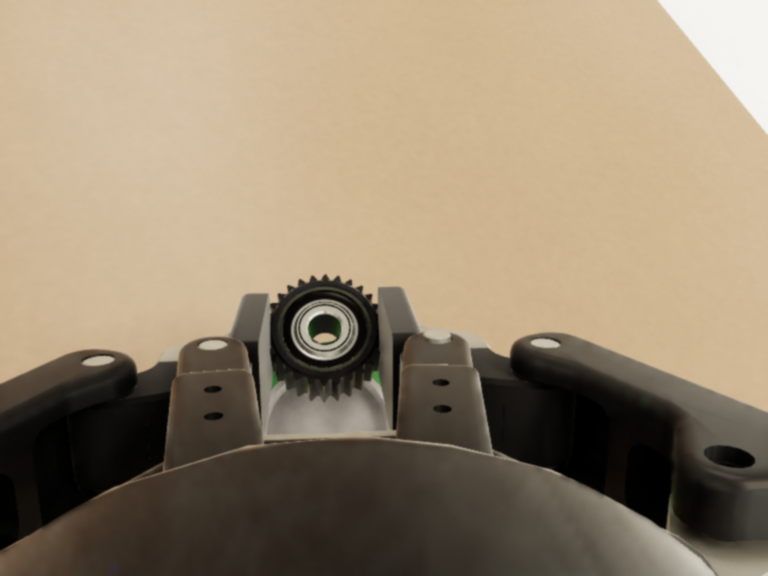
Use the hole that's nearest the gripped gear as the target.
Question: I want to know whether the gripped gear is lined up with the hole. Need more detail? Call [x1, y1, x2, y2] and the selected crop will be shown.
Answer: [70, 150, 490, 570]
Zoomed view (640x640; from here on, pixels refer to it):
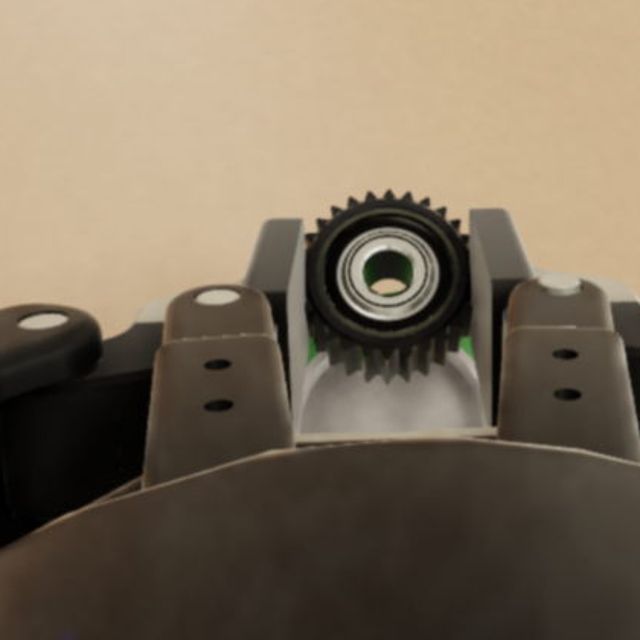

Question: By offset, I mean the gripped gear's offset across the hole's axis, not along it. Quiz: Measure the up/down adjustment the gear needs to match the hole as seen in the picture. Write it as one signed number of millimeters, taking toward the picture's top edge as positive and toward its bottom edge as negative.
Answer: -18 mm

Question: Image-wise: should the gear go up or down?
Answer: Down

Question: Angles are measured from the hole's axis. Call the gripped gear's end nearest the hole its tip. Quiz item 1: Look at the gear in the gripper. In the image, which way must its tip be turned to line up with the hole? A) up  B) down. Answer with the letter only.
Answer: A
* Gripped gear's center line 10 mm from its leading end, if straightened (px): [389, 283]
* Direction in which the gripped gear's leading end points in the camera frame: [-0.06, 0.46, 0.89]
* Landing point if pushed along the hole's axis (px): [388, 318]

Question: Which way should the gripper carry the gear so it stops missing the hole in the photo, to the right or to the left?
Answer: It should carry it to the right.

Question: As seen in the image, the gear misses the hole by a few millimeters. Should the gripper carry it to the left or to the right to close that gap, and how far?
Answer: To the right, 1 mm
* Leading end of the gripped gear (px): [388, 301]
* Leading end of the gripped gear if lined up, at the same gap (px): [393, 410]
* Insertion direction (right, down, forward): [-0.08, 0.36, 0.93]
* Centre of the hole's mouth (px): [392, 422]
